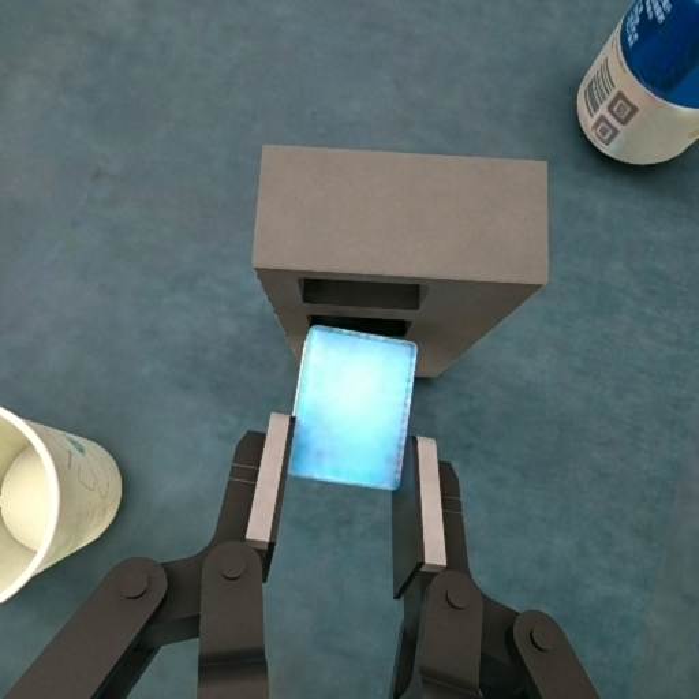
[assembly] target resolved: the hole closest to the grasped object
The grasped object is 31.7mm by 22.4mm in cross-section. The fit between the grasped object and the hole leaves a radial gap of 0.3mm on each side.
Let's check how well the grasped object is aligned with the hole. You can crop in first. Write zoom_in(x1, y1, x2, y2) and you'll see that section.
zoom_in(170, 230, 470, 530)
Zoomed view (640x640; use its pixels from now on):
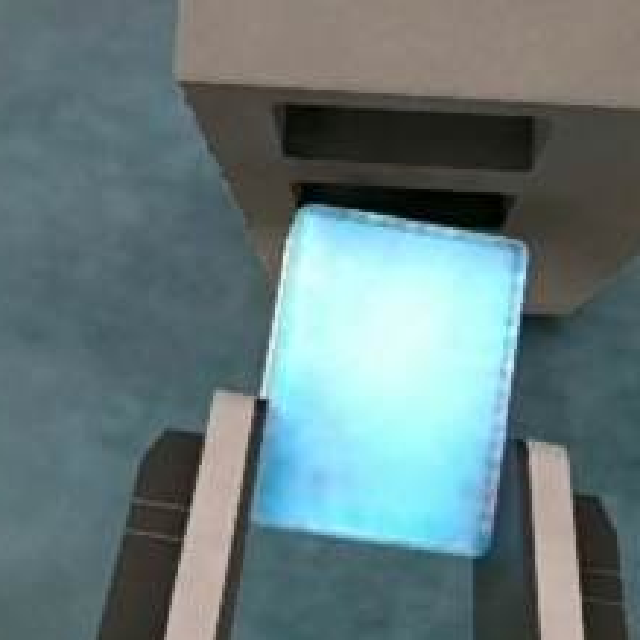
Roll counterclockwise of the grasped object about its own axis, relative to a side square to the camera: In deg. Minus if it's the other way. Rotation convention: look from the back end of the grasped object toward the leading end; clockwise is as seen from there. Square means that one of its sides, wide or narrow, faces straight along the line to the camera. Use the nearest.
-8
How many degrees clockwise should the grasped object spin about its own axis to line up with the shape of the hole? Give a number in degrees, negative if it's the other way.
-8
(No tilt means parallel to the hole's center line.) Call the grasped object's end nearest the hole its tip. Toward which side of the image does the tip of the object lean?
Right
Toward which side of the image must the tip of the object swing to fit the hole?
Left
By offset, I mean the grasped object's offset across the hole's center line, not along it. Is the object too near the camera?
Yes
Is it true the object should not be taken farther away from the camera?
No
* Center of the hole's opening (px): (401, 206)
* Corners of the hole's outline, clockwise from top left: (289, 180), (519, 194), (500, 229), (298, 217)
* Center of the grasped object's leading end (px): (403, 234)
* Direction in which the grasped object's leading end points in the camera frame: [0.15, -0.97, 0.19]
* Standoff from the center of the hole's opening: 6.1 mm
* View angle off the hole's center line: 77°
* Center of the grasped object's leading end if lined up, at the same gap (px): (399, 245)
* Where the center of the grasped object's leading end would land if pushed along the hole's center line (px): (406, 193)
